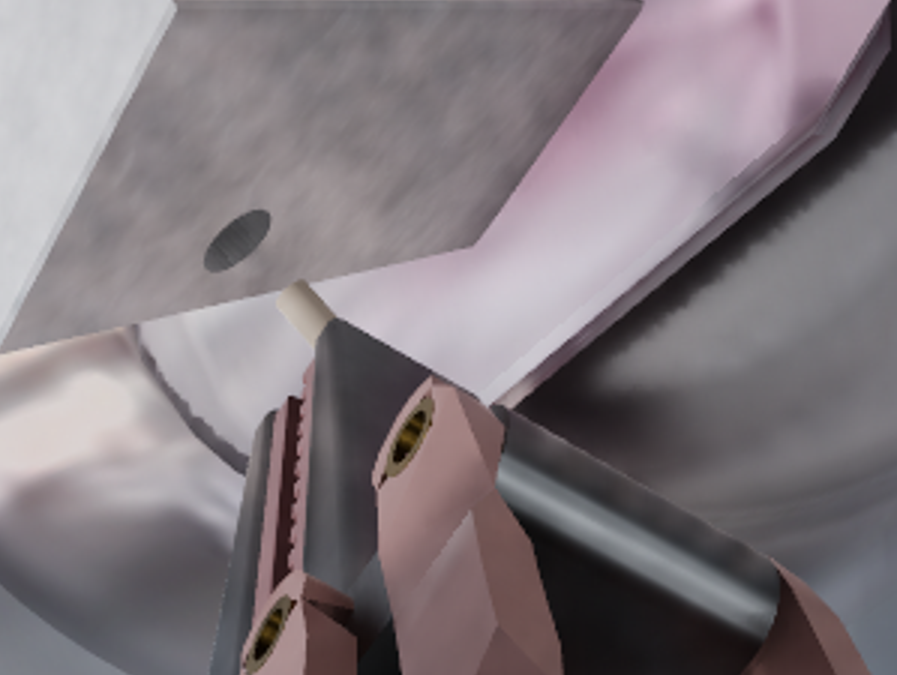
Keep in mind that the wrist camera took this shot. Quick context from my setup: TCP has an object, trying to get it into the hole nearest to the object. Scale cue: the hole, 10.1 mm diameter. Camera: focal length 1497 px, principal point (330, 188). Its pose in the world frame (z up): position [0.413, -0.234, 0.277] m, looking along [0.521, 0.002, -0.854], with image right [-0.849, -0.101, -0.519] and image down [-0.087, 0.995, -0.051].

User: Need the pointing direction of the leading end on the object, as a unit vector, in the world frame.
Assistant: [0.80, -0.60, 0.00]
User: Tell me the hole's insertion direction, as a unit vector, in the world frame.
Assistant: [0.81, -0.59, 0.00]
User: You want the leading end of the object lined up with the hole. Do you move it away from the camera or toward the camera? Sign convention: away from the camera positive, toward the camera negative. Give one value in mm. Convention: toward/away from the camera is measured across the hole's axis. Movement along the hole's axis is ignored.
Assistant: -9
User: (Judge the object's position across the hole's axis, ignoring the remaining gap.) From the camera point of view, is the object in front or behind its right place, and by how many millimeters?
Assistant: Behind, 9 mm
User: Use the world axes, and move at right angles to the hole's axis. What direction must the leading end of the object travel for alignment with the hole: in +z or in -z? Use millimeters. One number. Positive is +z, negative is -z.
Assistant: 8
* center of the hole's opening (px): (237, 241)
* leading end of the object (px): (291, 293)
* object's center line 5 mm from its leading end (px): (316, 322)
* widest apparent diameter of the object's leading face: 39 px
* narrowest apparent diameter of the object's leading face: 15 px
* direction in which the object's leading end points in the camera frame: [-0.62, -0.66, 0.41]
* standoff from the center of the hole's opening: 6 mm
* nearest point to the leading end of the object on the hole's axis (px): (268, 274)
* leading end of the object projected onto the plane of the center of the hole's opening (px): (261, 261)
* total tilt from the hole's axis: 1°
